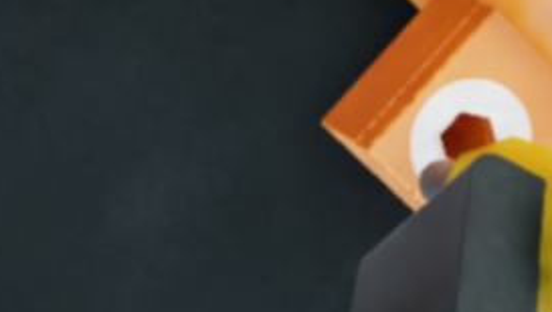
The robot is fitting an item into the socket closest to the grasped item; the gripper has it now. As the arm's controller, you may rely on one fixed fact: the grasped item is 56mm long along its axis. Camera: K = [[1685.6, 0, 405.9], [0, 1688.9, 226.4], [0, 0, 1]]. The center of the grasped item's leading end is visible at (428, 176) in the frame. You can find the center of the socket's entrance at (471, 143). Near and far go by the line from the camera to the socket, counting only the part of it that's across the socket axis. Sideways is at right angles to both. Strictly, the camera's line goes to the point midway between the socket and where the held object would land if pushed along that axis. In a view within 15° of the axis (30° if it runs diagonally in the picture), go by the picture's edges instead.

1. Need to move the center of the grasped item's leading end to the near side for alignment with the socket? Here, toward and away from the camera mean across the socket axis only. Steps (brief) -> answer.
Leading end at (428, 176), socket at (471, 143)
Gap along the axis ≈ 7.1 mm
Pushed straight in, it lands at (409, 165)
Its miss has a component of 44.7 px to the near side
Scale that way ≈ 8.05 px/mm
Offset = 44.7 / 8.05 = 5.6 mm
=> No

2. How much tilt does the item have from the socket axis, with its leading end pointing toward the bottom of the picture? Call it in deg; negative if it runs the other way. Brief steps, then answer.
Leading end at (428, 176)
30 mm back along its center line: (531, 225)
If it were straight, that would be at (529, 234)
The difference has a component of 9.9 px toward the top of the picture
At about 10.59 px/mm, that's 9.9 / 10.59 = 0.9 mm
Its tail end leans asin(0.9 / 30) = 2° that way, so its leading end points toward the bottom of the picture
=> 2

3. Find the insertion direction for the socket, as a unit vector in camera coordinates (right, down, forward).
[-0.30, -0.21, 0.93]

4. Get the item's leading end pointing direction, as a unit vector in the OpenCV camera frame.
[-0.31, -0.18, 0.93]
